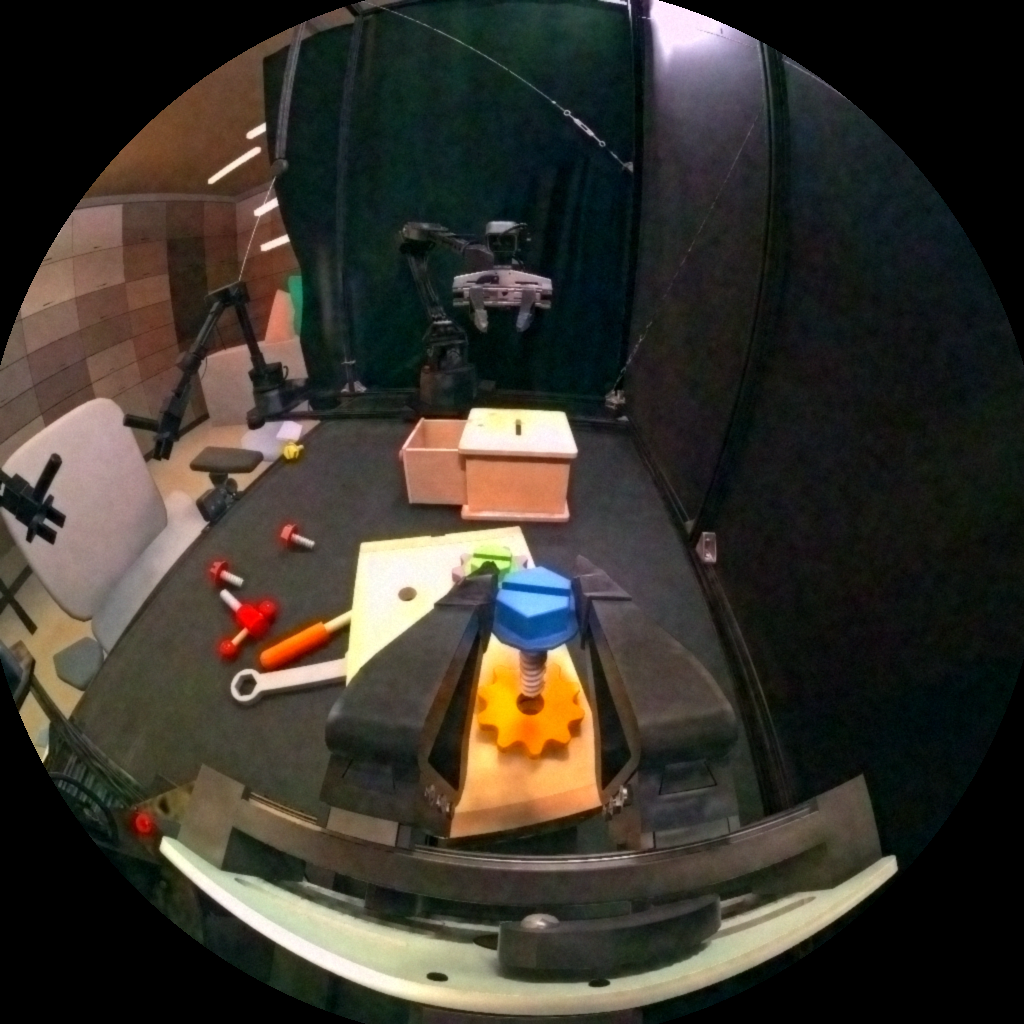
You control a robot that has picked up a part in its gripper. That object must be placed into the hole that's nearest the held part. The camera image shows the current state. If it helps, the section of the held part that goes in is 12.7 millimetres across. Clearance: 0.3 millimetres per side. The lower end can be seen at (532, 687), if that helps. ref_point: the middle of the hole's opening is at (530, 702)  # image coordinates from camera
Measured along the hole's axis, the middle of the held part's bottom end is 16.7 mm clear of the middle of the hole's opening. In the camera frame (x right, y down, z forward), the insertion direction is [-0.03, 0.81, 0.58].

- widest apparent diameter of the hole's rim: 28 px
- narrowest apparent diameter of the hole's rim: 24 px
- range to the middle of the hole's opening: 18.5 cm
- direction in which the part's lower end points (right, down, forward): [0.02, 0.88, 0.47]
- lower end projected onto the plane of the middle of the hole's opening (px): (529, 702)

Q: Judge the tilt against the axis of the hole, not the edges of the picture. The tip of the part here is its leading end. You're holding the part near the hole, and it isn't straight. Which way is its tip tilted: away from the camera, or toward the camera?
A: toward

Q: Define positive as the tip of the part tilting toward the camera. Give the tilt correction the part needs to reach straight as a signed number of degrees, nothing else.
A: -7

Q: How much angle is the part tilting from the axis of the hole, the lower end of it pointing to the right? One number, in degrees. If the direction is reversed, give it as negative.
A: +5

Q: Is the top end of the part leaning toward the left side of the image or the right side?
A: Left side
